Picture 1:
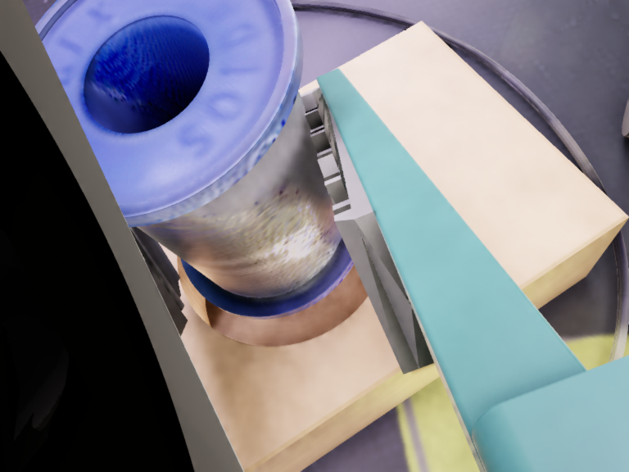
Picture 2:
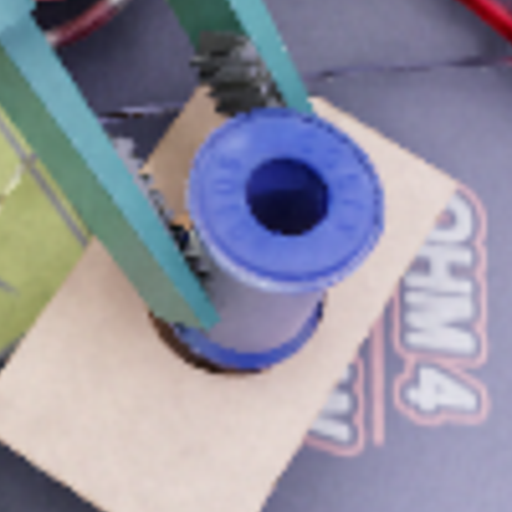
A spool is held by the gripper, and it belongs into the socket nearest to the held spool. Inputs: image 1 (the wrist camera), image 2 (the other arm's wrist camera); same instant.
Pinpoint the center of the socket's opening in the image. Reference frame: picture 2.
(232, 286)
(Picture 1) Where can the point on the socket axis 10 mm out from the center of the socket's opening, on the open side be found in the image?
(272, 221)
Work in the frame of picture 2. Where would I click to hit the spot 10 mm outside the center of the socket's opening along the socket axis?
(235, 278)
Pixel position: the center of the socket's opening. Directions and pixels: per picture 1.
(279, 244)
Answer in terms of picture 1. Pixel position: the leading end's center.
(271, 224)
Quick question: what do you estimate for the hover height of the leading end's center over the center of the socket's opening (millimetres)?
4
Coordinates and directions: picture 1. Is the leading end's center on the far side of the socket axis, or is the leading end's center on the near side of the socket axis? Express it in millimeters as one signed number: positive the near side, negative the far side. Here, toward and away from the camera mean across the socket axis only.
-3
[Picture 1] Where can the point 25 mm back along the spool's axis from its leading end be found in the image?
(225, 167)
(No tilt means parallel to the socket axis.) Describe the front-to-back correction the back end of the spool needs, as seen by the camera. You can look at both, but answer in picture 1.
Leaning away from the camera
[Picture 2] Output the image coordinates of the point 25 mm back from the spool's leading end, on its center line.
(262, 250)
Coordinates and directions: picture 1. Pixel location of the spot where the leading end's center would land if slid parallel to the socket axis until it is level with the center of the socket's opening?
(275, 233)
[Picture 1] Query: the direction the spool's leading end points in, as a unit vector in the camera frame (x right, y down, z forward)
[0.25, 0.35, 0.90]
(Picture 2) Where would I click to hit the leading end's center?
(242, 290)
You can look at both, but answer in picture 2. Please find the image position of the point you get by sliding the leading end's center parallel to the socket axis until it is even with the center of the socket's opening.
(240, 294)
